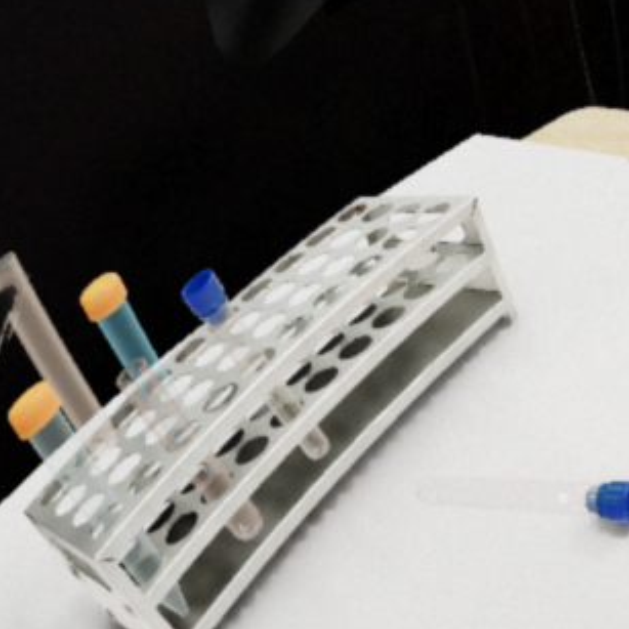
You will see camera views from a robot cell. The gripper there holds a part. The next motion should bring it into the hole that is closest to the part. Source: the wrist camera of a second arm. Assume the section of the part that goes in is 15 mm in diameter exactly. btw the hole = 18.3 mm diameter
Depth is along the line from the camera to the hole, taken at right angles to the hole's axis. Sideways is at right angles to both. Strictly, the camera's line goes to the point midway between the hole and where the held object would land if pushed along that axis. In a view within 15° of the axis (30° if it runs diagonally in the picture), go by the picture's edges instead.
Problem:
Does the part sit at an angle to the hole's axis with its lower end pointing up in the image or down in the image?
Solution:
down
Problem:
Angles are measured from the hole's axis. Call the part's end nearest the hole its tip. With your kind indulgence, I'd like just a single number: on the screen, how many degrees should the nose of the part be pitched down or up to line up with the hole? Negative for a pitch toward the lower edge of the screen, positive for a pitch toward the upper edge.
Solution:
+2°
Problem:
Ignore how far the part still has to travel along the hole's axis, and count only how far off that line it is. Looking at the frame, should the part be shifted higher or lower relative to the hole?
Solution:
Lower
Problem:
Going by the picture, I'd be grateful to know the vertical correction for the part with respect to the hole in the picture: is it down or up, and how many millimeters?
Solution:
Down, 3.8 mm
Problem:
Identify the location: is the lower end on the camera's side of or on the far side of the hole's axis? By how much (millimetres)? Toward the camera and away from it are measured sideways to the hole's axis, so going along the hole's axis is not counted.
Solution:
Hard to tell from this view: somewhere between 8.0 mm to the camera's side and 4.0 mm to the far side. A closer look or another angle would help.
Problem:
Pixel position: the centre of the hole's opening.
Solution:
(105, 460)
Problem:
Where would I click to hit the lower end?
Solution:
(110, 452)
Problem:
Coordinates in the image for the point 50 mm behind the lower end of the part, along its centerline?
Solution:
(53, 361)
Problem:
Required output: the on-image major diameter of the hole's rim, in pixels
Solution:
41 px
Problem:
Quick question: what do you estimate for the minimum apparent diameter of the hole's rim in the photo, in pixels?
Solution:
14 px
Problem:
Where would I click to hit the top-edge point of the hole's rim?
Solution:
(120, 445)
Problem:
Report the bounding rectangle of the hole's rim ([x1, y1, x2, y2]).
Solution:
[90, 444, 120, 475]
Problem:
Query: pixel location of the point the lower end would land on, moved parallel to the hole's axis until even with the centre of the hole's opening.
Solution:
(113, 456)
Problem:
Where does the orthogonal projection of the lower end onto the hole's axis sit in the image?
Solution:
(102, 456)
